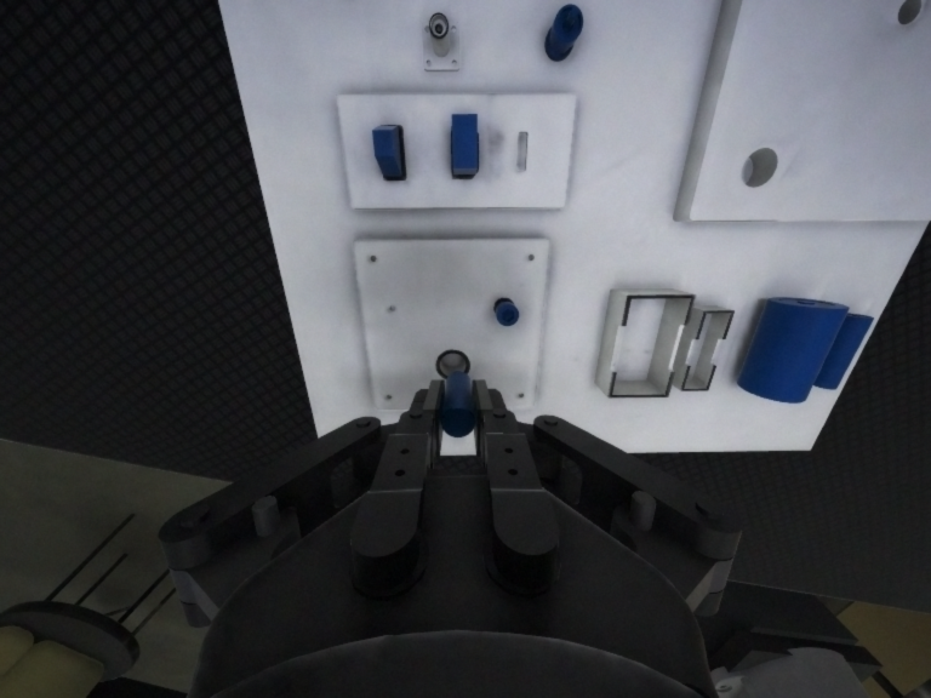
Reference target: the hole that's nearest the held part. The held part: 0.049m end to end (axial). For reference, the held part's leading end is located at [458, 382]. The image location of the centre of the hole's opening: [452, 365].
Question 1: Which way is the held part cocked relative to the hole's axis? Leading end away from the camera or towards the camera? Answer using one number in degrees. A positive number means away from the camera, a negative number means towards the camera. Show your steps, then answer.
If it were straight, the held part would be seen about 28° from end-on
It's seen about 22° from end-on
Its rear end leans 28 - 22 = 6° towards the camera, so its leading end points away from the camera
Final answer: 6

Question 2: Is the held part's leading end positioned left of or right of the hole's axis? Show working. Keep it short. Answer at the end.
Leading end at [458, 382], hole at [452, 365]
Gap along the axis ≈ 13.8 mm
Pushed straight in, it lands at [458, 373]
Its miss has a component of 6.2 px right
Scale that way ≈ 1.52 px/mm
Offset = 6.2 / 1.52 = 4.1 mm
Final answer: Right

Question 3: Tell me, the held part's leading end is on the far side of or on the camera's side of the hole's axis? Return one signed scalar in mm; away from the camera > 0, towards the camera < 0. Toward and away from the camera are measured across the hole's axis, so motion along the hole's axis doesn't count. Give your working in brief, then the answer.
Leading end at [458, 382], hole at [452, 365]
Gap along the axis ≈ 13.8 mm
Pushed straight in, it lands at [458, 373]
Its miss has a component of 7.3 px away from the camera
Scale that way ≈ 1.38 px/mm
Offset = 7.3 / 1.38 = 5.3 mm
Final answer: 5.3
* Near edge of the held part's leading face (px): [459, 370]
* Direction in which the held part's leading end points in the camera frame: [-0.02, -0.26, 0.97]
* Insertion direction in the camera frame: [-0.01, -0.36, 0.93]
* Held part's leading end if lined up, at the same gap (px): [452, 374]
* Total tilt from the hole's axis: 6 degrees
